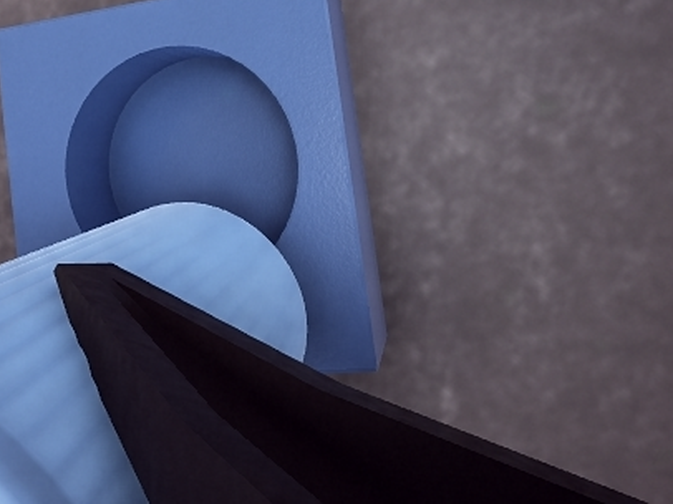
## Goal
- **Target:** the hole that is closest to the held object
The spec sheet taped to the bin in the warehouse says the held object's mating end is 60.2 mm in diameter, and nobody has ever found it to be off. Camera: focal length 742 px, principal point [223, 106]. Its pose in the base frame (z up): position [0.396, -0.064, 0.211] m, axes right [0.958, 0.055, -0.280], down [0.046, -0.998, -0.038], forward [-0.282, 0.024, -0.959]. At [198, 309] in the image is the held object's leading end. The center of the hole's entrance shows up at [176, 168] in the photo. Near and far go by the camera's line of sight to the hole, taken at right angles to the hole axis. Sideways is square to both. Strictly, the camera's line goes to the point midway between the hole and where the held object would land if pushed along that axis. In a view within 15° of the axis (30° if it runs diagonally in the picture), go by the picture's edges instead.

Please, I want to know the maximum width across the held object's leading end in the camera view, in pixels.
229 px

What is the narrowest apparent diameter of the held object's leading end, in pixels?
191 px

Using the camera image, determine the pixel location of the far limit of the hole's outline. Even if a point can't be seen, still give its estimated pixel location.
[72, 213]

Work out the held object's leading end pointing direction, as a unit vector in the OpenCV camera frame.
[0.36, -0.16, 0.92]

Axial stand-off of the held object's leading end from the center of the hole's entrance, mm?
6.4 mm

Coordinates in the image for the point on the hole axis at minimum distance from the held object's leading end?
[167, 169]

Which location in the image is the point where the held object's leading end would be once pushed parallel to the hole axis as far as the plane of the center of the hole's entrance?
[206, 304]

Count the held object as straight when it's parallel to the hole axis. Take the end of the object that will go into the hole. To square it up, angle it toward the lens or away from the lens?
Away from the lens

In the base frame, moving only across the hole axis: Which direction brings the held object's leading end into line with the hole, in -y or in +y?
+y

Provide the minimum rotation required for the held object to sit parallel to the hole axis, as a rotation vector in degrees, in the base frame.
[-12, 5, 0]

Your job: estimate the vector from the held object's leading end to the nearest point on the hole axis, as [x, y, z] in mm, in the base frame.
[-10.1, 33.1, 0.0]

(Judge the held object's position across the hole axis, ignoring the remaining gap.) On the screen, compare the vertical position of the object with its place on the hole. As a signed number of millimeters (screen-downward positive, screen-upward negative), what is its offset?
+34.2 mm

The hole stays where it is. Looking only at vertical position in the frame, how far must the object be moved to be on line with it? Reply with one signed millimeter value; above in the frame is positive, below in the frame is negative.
+34.2 mm

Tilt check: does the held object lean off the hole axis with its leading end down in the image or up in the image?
Up

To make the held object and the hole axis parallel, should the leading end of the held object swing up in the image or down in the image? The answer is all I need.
Down
